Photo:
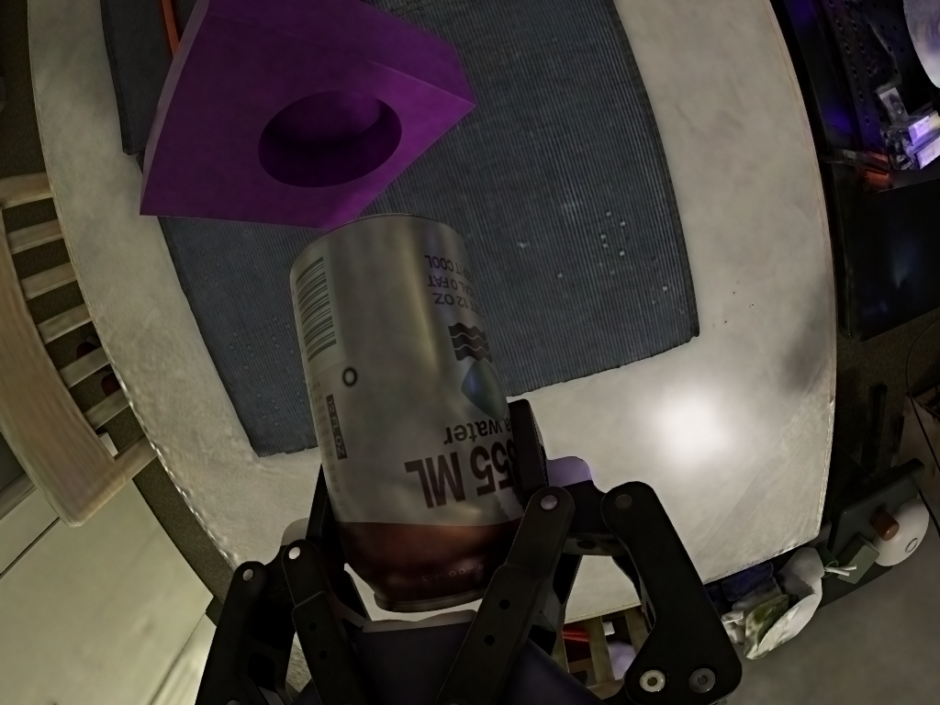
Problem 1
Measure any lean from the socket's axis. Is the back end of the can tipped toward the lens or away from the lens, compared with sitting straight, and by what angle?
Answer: Toward the lens, 4°

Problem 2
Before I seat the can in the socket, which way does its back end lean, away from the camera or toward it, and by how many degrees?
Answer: Toward the camera, by 4 degrees.

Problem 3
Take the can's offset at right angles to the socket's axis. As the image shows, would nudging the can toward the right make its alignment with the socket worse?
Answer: Yes

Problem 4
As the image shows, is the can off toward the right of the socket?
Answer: Yes

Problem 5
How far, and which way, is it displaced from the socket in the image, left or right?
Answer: 10.4 mm right

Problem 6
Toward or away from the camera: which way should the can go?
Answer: Away from the camera

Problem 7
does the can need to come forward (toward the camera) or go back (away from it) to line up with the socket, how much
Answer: back, 18.9 mm

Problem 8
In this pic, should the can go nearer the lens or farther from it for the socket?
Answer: Farther
